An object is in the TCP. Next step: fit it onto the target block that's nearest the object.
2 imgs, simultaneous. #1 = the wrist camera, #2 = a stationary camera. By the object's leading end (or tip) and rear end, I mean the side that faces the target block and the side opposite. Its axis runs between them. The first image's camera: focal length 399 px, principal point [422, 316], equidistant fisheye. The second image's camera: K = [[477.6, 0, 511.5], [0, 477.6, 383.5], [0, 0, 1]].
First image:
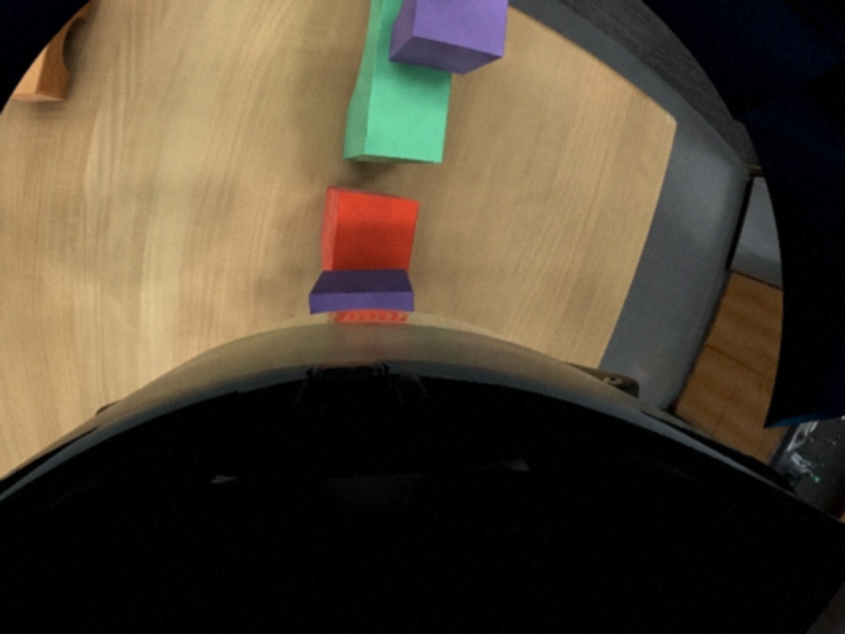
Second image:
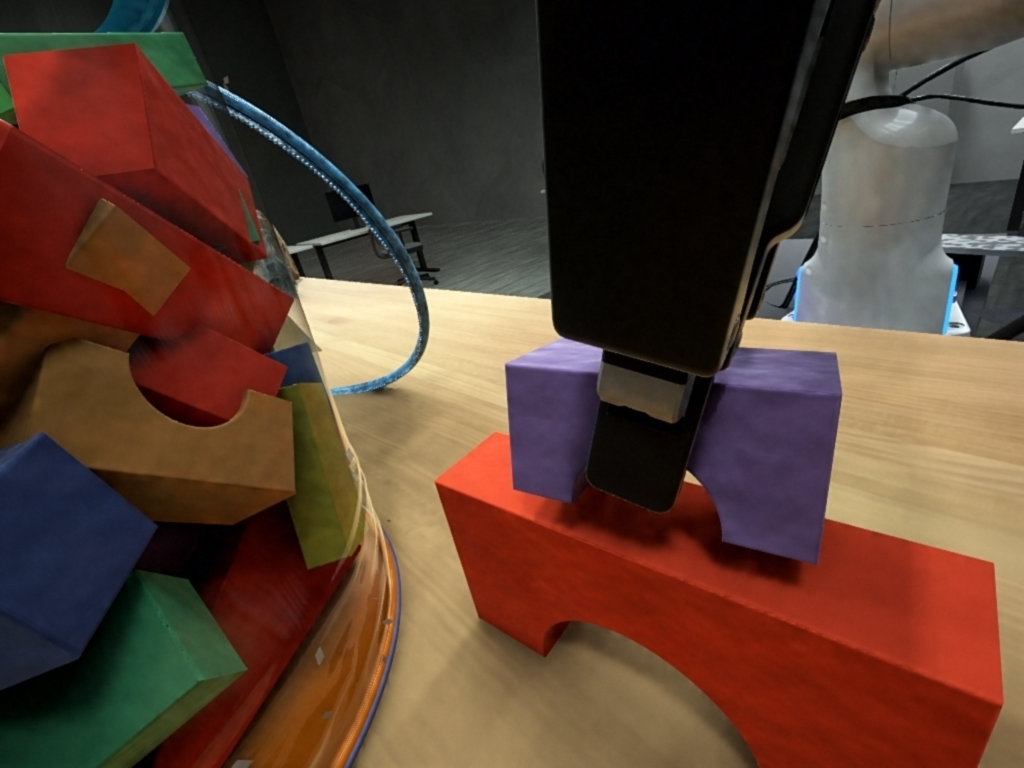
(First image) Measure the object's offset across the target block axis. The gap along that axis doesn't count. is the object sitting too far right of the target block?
yes
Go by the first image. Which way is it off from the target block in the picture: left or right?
Right
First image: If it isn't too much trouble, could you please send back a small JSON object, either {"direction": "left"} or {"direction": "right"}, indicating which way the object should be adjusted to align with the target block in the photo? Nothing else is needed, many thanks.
{"direction": "left"}
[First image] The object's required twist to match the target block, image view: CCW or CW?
CW
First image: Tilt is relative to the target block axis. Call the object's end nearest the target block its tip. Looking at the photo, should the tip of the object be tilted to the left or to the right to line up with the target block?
To the left.
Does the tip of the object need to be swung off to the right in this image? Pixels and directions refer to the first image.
No.
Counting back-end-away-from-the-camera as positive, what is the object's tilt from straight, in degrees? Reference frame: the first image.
-6 degrees
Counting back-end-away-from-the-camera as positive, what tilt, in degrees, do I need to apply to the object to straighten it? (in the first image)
6 degrees
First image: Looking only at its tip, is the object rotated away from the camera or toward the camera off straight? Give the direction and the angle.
Away from the camera, 6°
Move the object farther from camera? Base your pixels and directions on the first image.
Yes
